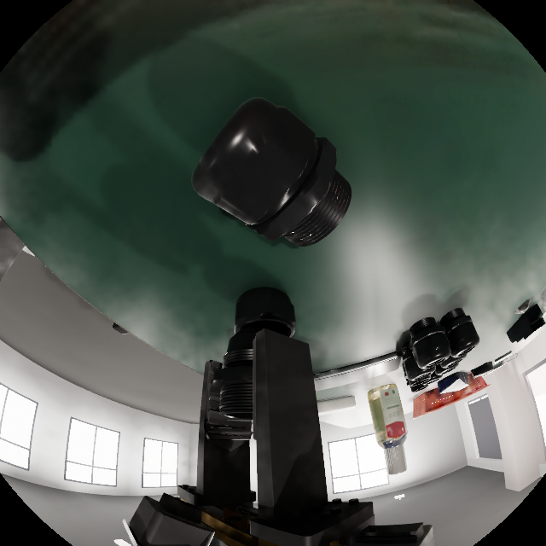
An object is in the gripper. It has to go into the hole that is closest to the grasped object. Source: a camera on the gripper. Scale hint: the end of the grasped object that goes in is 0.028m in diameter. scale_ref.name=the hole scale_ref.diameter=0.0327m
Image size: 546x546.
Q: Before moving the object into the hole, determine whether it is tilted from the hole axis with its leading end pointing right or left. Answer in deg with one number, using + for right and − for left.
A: 1
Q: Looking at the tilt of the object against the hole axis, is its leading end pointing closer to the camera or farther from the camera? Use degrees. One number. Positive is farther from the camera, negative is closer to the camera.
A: 0
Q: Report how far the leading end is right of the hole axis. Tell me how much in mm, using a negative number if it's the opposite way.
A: -6.8
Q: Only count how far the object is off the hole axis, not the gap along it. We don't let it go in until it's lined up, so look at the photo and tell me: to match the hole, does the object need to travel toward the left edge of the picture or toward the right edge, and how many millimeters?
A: Toward the right edge, 6.8 mm
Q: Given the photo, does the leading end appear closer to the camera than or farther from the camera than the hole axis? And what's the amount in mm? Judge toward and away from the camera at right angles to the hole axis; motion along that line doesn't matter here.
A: Closer, 13.1 mm
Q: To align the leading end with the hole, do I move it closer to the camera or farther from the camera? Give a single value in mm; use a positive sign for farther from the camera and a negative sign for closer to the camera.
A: 13.1
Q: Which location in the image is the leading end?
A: (253, 336)
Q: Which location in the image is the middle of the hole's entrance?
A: (264, 333)
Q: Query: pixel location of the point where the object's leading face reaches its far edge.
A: (254, 344)
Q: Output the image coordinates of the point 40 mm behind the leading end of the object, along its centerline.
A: (252, 405)
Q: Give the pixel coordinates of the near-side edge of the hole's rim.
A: (264, 320)
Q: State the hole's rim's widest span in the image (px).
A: 52 px
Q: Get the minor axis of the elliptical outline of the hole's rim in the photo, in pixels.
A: 24 px
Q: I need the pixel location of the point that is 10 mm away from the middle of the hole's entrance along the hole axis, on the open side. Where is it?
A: (265, 348)
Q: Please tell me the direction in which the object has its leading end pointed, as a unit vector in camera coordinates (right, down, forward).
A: [-0.03, -0.74, 0.67]
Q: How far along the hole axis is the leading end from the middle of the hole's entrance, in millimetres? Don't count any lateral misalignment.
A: 8.3 mm
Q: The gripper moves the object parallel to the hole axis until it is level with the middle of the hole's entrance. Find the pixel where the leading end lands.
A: (253, 323)
